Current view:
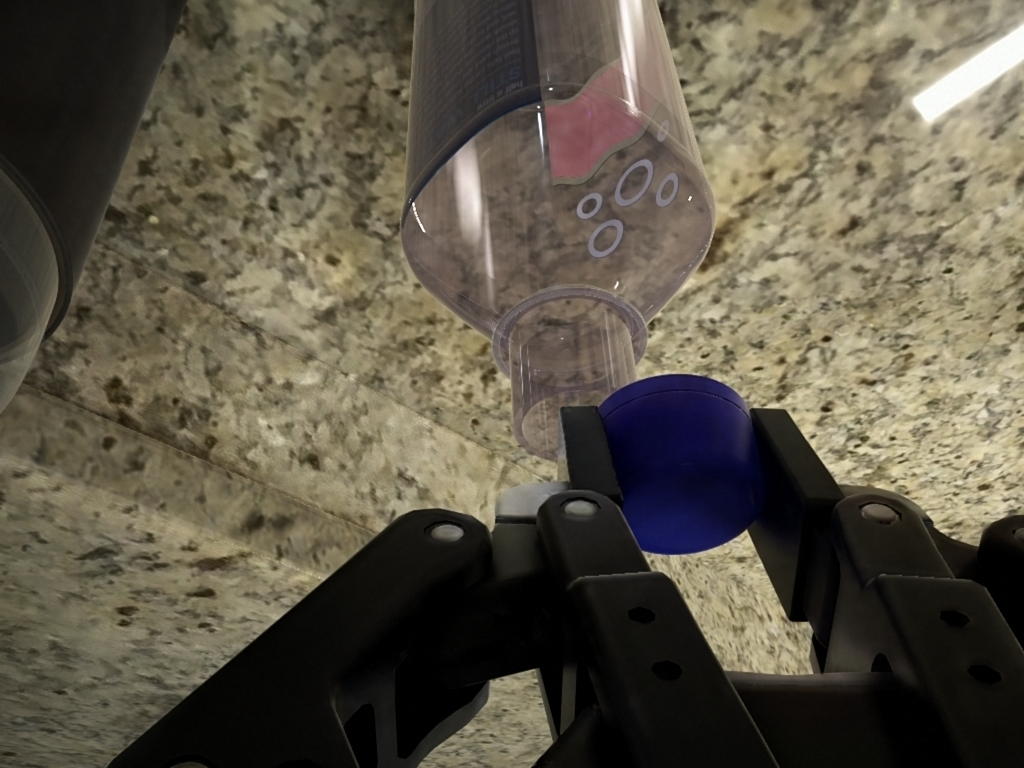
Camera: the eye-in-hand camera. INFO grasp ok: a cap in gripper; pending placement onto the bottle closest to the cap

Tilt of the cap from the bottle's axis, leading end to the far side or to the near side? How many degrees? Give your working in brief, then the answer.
Leading end at (668, 428)
10 mm back along its center line: (675, 471)
If it were straight, that would be at (676, 473)
The difference has a component of 2.3 px to the near side
At about 3.09 px/mm, that's 2.3 / 3.09 = 0.7 mm
Its back end leans asin(0.7 / 10) = 4° that way, so its leading end points to the far side
Final answer: far side, 4 degrees
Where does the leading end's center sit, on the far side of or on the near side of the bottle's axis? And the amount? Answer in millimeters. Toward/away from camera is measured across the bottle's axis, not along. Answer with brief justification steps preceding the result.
Leading end at (668, 428), bottle at (578, 425)
Gap along the axis ≈ 4.2 mm
Pushed straight on, it lands at (665, 410)
Its miss has a component of 2.2 px to the near side
Scale that way ≈ 3.16 px/mm
Offset = 2.2 / 3.16 = 0.7 mm
Final answer: near side, 0.7 mm
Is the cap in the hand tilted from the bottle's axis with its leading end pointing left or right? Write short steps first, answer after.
Leading end at (668, 428)
10 mm back along its center line: (675, 471)
If it were straight, that would be at (676, 473)
The difference has a component of 1.6 px left
At about 5.65 px/mm, that's 1.6 / 5.65 = 0.3 mm
Its back end leans asin(0.3 / 10) = 2° that way, so its leading end points right
Final answer: right
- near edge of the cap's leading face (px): (663, 373)
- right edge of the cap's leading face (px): (750, 419)
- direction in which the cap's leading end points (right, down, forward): [0.00, -0.72, 0.69]
